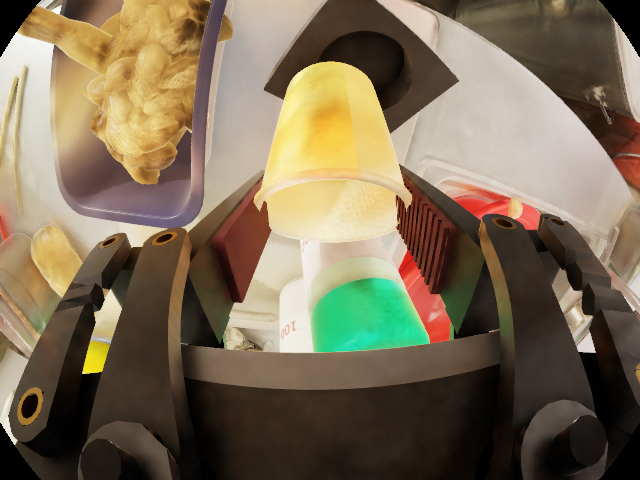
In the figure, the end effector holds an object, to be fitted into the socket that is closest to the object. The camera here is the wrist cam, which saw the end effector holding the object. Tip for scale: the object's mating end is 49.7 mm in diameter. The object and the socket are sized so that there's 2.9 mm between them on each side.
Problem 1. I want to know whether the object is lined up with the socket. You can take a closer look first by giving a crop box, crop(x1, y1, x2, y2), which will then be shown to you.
crop(150, 0, 490, 340)
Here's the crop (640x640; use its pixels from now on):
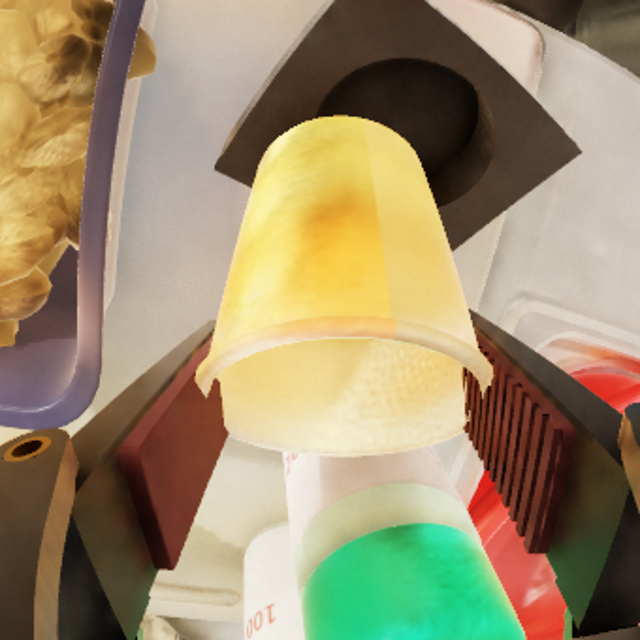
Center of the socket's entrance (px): [405, 141]

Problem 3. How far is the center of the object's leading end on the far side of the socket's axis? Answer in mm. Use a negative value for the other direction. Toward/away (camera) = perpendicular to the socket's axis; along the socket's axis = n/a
3

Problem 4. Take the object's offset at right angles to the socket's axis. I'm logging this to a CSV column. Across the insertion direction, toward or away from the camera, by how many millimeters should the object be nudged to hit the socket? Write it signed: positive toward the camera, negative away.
3
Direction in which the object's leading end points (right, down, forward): [0.01, -0.95, 0.31]
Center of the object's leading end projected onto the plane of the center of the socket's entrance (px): [340, 153]
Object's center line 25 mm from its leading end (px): [341, 241]
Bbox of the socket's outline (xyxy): [312, 58, 495, 212]

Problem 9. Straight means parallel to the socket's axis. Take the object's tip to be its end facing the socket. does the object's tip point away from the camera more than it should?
no

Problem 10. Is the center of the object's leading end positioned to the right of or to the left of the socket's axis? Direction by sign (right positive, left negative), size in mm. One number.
-20

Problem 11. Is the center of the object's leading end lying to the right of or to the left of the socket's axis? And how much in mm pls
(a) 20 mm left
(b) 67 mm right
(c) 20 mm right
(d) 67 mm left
a
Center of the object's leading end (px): [340, 179]
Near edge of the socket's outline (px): [400, 57]
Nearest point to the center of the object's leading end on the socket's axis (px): [410, 167]

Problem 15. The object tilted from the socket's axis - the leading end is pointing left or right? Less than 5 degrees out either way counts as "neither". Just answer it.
neither
